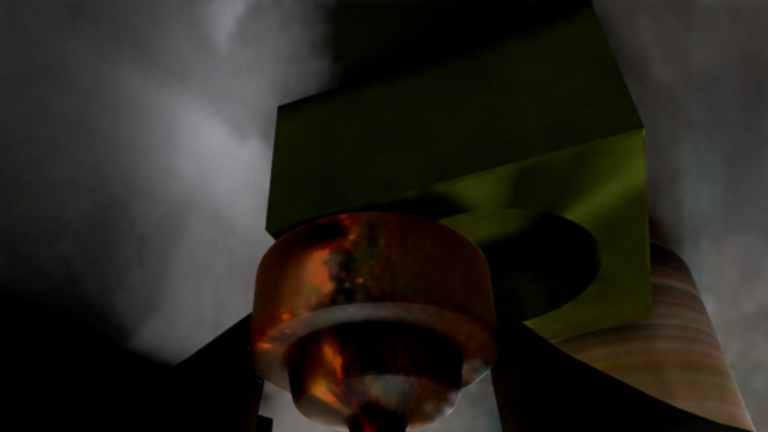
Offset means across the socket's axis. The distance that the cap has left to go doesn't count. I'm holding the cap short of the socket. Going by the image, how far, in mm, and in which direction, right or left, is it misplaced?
27.7 mm, left
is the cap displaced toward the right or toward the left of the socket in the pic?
toward the left
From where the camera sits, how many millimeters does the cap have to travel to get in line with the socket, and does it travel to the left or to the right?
27.7 mm, to the right
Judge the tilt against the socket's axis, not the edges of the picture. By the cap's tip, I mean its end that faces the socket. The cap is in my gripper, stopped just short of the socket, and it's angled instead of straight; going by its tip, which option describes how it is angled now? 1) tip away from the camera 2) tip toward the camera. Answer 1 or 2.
1
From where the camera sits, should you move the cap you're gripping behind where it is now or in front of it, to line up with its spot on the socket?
Behind
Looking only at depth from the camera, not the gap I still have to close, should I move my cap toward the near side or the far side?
Toward the far side.
